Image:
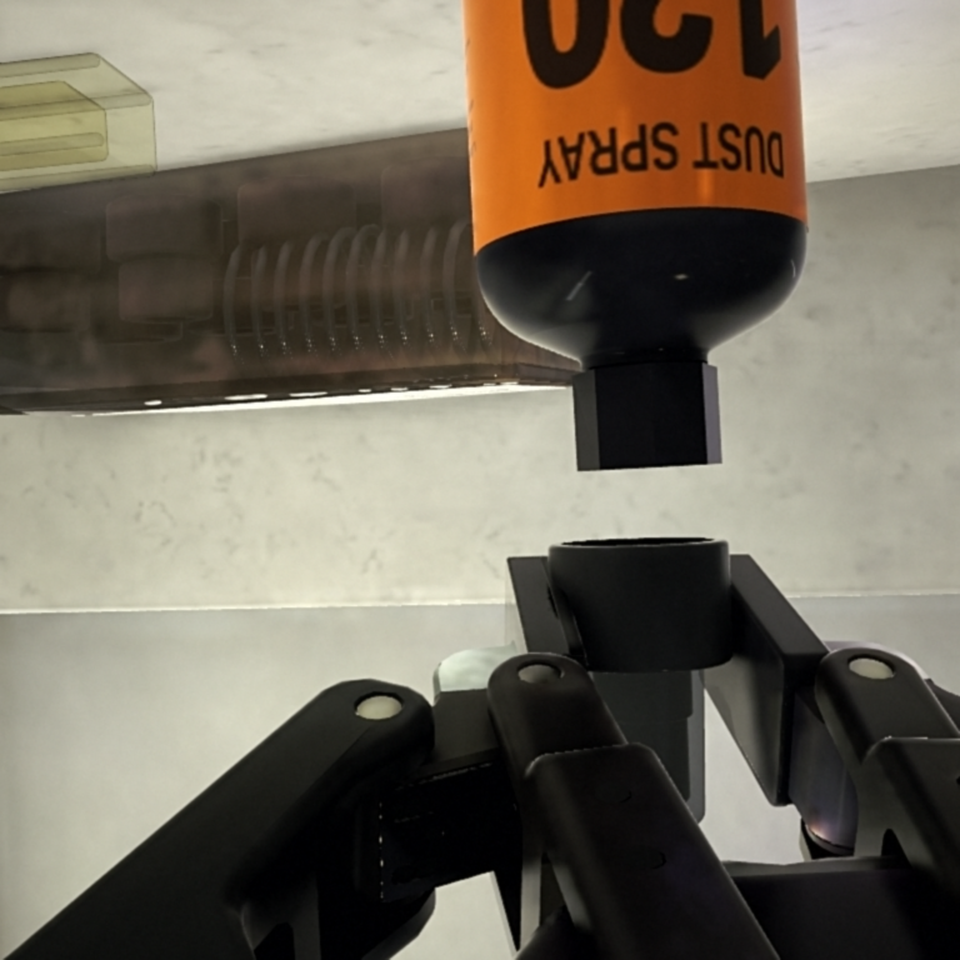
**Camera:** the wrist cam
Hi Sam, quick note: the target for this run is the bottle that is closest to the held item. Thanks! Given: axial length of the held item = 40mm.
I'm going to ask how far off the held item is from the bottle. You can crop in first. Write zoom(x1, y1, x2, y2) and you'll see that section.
zoom(490, 420, 880, 810)
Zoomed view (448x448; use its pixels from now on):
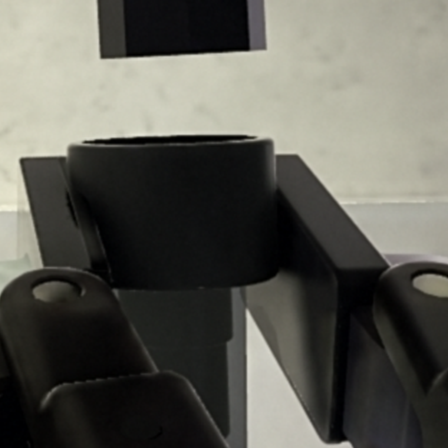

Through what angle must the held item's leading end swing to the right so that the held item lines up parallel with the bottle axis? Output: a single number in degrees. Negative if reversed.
-1

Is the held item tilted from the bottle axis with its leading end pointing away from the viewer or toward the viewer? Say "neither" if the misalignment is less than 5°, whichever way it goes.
neither
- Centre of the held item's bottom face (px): (169, 139)
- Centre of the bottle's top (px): (182, 54)
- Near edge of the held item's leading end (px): (168, 145)
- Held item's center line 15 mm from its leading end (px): (173, 258)
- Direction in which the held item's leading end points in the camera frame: [-0.04, -1.00, 0.01]
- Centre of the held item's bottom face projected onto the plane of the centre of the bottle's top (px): (164, 55)
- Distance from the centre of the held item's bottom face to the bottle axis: 2.2 mm
